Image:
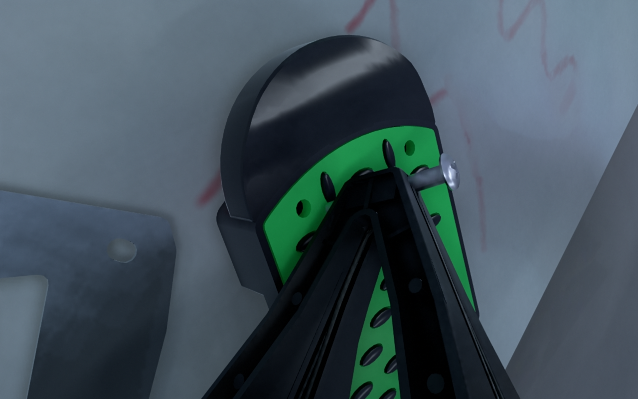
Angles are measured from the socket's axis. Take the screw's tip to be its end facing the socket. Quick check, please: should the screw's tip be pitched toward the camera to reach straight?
No

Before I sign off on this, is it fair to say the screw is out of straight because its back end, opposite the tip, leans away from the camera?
Yes

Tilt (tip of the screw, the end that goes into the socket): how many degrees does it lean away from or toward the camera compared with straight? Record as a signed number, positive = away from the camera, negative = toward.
-16.9°

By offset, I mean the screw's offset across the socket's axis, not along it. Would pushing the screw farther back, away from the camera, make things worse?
Yes

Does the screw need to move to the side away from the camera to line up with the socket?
No

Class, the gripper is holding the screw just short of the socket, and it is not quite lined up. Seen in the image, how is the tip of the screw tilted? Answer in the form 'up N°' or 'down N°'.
down 22.2°

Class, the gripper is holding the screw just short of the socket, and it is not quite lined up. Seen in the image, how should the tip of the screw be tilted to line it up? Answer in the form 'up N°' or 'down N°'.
up 22.2°

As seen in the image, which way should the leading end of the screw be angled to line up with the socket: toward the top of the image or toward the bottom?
top
